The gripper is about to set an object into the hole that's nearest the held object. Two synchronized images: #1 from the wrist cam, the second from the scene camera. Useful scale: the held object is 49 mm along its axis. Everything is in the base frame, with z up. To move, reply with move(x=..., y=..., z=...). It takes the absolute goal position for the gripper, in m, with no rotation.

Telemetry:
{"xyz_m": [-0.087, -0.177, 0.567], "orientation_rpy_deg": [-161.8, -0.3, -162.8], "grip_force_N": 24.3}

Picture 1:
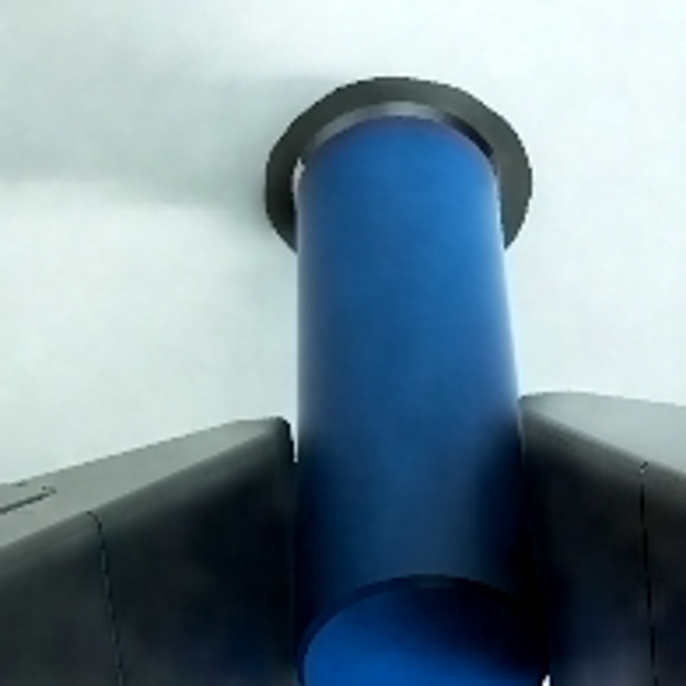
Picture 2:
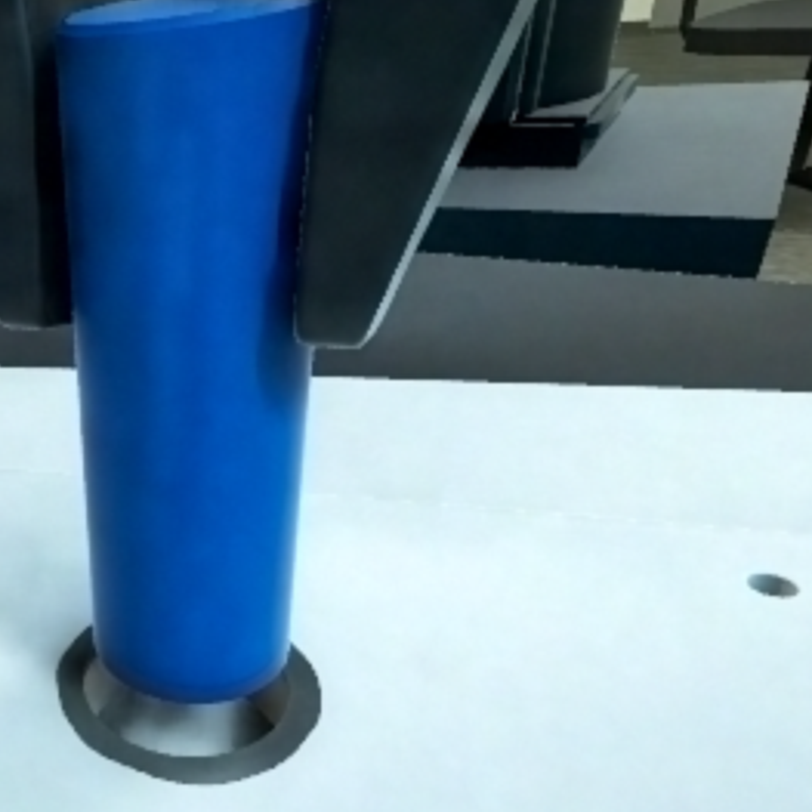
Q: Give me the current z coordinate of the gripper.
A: 0.567 m

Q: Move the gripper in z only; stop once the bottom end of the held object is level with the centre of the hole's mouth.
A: move(x=-0.087, y=-0.177, z=0.564)
